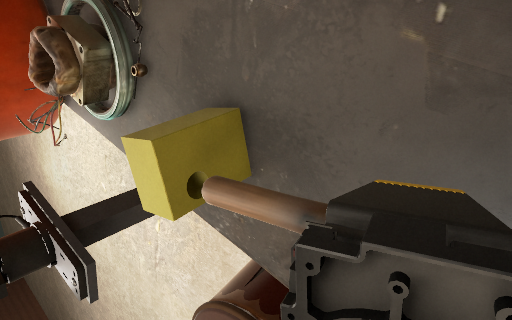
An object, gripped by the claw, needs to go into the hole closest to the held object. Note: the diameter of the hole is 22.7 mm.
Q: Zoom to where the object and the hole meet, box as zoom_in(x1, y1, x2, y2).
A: zoom_in(140, 110, 280, 250)
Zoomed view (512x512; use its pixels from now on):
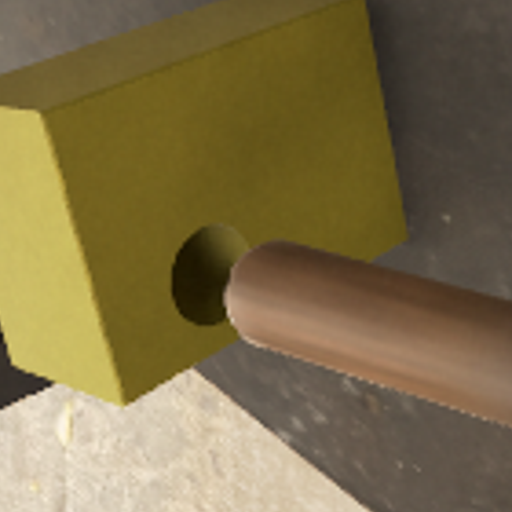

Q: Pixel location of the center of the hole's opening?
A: [212, 275]

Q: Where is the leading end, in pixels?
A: [254, 287]

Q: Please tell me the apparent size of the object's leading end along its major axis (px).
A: 90 px

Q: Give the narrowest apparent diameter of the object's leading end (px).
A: 61 px

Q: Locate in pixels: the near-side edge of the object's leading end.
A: [223, 279]

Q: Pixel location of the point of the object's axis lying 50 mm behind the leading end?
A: [448, 344]

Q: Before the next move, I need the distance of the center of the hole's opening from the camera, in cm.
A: 27.2 cm

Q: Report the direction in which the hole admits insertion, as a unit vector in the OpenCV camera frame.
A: [-0.75, -0.10, 0.66]

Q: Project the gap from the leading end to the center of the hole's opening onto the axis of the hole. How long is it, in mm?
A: 20.0 mm

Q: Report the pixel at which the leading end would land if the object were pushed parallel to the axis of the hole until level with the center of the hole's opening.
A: [193, 272]

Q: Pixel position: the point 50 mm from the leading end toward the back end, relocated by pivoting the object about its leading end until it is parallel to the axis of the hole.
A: [438, 332]

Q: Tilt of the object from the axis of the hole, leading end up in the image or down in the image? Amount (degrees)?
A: Up, 2°

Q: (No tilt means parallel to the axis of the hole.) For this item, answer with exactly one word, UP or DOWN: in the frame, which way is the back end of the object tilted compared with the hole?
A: DOWN

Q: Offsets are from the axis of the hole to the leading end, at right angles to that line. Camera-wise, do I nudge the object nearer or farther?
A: farther

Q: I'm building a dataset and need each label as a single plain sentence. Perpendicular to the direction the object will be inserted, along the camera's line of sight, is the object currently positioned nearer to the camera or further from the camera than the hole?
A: It is positioned nearer to the camera.

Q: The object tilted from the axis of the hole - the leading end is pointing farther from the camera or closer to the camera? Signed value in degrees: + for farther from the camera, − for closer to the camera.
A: -5
